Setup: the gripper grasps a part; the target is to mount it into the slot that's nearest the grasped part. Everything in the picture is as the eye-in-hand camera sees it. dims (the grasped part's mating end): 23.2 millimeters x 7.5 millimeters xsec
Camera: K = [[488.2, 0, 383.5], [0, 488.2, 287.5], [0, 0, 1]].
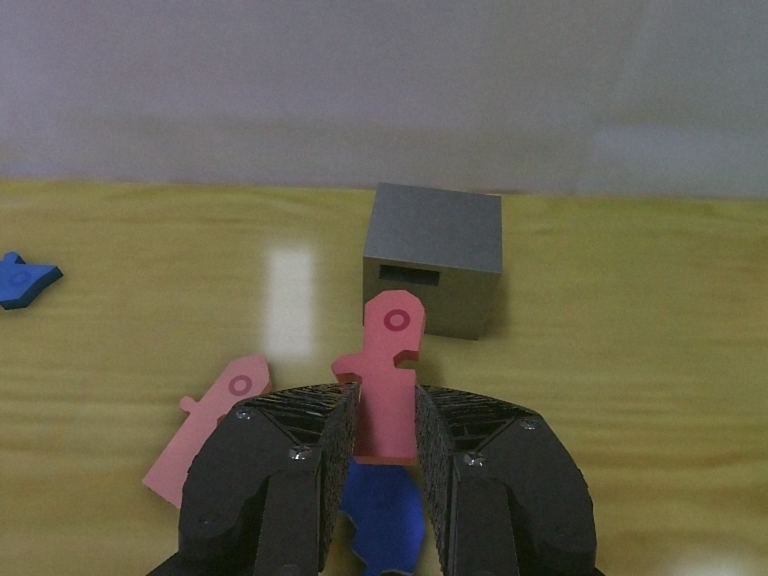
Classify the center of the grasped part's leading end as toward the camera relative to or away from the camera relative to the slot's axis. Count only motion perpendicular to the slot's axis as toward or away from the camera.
Toward
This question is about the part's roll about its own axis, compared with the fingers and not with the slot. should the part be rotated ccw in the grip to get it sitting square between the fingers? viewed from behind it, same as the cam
no
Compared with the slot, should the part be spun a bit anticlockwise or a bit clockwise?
clockwise
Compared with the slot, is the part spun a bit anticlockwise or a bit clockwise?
anticlockwise
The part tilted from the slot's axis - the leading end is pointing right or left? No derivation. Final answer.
Left
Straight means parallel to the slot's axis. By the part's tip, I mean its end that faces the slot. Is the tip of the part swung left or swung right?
It's swung left.
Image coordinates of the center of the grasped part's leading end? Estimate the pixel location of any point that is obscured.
(396, 295)
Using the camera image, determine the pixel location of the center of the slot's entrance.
(409, 275)
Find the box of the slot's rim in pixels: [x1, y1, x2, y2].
[378, 264, 440, 286]
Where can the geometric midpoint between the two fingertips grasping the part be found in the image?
(386, 398)
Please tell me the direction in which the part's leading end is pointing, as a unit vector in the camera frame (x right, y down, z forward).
[0.07, -0.79, 0.60]
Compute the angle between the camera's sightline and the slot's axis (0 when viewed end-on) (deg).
51
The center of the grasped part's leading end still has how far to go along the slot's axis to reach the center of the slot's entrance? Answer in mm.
13.4 mm
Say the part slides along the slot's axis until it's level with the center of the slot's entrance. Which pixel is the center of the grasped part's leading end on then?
(399, 269)
